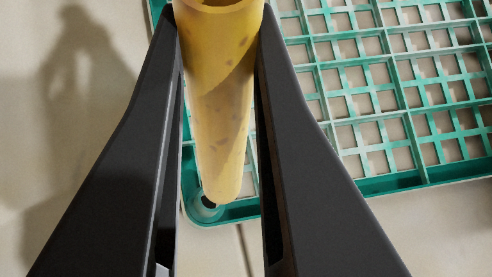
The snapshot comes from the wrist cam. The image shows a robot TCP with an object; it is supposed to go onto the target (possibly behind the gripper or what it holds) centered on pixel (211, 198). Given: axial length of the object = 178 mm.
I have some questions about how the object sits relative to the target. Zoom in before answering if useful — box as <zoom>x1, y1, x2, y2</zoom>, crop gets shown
<zoom>170, 130, 270, 230</zoom>
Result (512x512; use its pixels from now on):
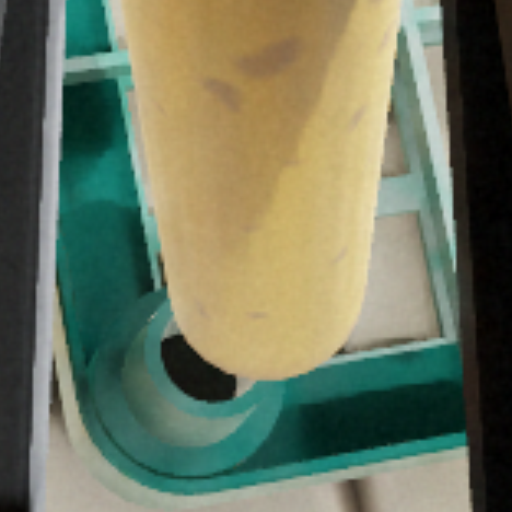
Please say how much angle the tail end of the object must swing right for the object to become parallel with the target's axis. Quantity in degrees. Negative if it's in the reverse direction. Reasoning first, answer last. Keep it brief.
Bottom at x=267, y=284
50 mm back along its center line: x=264, y=140
If it were straight, that would be at x=356, y=172
The difference has a component of 91.4 px left
At about 11.96 px/mm, that's 91.4 / 11.96 = 7.6 mm
Its tail end leans asin(7.6 / 50) = 9° that way, so its bottom points right
So: 9
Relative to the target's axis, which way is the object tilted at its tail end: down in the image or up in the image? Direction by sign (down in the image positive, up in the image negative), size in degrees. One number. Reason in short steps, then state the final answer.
Bottom at x=267, y=284
50 mm back along its center line: x=264, y=140
If it were straight, that would be at x=356, y=172
The difference has a component of 29.0 px up in the image
At about 11.78 px/mm, that's 29.0 / 11.78 = 2.5 mm
Its tail end leans asin(2.5 / 50) = 3° that way, so its bottom points down in the image
So: -3
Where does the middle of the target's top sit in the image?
x=213, y=349
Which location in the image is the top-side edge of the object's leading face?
x=268, y=189
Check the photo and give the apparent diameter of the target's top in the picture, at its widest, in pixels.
139
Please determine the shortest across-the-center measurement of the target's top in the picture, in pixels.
135
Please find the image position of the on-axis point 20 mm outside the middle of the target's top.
x=238, y=319
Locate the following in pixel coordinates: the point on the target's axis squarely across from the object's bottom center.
x=261, y=290
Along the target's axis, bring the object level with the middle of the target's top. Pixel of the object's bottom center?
x=219, y=344
